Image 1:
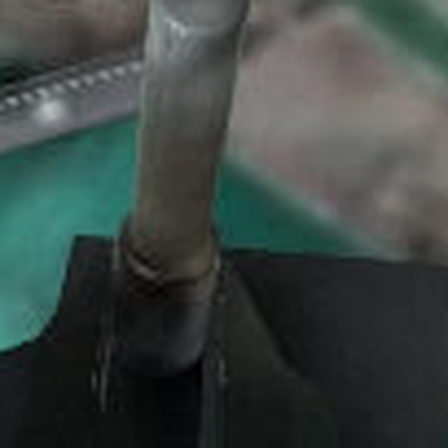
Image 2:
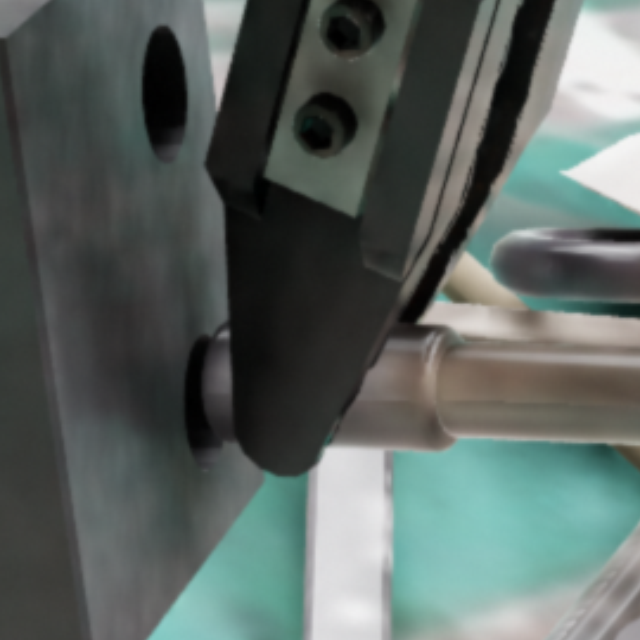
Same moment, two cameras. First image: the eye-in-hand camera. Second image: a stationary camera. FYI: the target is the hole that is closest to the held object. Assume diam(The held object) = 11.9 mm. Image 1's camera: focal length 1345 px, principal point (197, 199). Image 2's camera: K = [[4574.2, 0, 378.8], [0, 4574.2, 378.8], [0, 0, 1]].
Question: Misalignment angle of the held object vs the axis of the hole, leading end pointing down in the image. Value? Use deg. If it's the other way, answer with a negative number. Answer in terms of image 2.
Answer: -2.9

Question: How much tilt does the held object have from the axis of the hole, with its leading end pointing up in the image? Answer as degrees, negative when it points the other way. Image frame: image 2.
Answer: 2.9

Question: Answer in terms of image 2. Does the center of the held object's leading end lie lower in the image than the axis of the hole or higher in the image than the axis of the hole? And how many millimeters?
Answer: 2 mm higher

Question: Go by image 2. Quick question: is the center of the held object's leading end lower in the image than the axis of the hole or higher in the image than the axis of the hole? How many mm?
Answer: 2 mm higher

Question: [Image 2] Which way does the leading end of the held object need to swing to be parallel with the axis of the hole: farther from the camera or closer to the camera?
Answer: closer

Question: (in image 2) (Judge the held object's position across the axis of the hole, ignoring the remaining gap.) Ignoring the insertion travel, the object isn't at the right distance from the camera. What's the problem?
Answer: It's too close to the camera.

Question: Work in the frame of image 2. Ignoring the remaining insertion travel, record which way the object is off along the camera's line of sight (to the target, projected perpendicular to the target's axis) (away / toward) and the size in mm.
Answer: Toward, 1 mm
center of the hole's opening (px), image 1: (162, 331)
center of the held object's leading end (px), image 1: (159, 337)
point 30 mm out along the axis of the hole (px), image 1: (139, 190)
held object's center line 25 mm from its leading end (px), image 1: (169, 225)
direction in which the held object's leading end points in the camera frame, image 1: [-0.07, 0.58, 0.81]
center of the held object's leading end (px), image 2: (224, 380)
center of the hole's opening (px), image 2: (205, 402)
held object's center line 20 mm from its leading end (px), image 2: (419, 387)
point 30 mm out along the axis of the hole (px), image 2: (512, 398)
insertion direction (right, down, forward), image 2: [-0.96, 0.02, 0.28]
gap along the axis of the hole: 2 mm
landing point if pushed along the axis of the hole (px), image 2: (202, 380)
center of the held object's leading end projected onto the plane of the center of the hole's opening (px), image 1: (160, 346)
